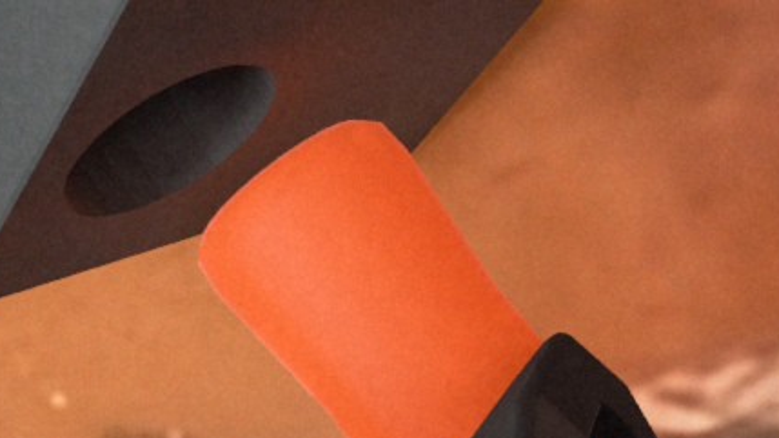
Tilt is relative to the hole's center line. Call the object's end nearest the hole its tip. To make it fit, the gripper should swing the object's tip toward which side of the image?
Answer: Right
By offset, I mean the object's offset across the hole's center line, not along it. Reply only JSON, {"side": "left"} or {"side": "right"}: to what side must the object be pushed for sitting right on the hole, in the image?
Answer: {"side": "left"}
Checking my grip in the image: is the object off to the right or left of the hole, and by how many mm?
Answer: Right, 9.7 mm
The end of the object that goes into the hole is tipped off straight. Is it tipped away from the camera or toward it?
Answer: toward
